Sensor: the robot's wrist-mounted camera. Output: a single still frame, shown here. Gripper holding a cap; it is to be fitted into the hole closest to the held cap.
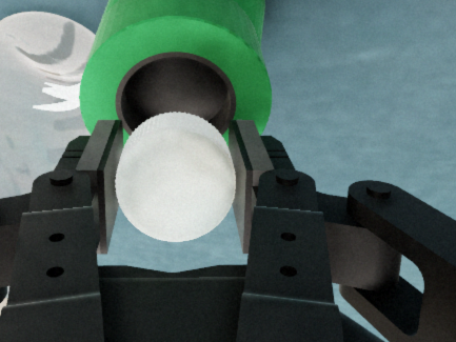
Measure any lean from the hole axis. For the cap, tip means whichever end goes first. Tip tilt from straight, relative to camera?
21° away from the camera.
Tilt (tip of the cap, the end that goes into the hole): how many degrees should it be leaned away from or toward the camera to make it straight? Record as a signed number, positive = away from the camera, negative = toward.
-21°
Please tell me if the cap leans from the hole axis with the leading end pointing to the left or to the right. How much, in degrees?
0°
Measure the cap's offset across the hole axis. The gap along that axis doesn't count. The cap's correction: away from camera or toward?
Toward the camera.
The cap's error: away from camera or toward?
Away from the camera.
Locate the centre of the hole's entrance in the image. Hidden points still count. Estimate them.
(175, 105)
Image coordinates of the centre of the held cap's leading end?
(176, 165)
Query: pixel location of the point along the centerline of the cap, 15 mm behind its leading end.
(175, 183)
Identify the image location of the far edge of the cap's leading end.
(175, 217)
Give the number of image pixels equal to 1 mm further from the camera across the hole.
2.6
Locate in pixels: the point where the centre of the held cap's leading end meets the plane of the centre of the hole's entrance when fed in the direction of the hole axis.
(176, 129)
